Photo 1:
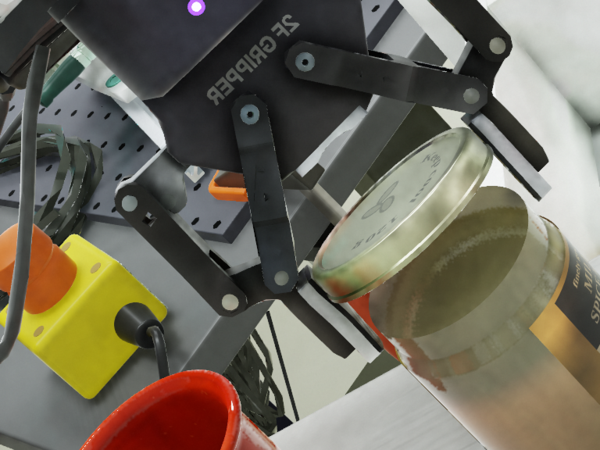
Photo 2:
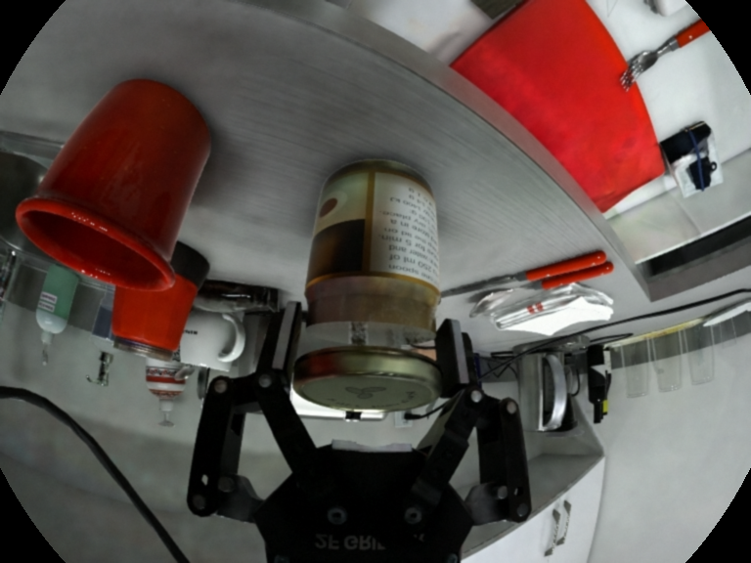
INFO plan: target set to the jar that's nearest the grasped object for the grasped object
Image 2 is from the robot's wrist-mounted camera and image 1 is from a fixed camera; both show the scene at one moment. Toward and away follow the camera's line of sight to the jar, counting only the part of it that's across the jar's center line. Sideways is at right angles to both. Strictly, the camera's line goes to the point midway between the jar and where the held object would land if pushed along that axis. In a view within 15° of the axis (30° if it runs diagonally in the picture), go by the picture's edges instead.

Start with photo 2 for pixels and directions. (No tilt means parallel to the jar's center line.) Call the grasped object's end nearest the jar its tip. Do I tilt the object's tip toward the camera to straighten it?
Yes.
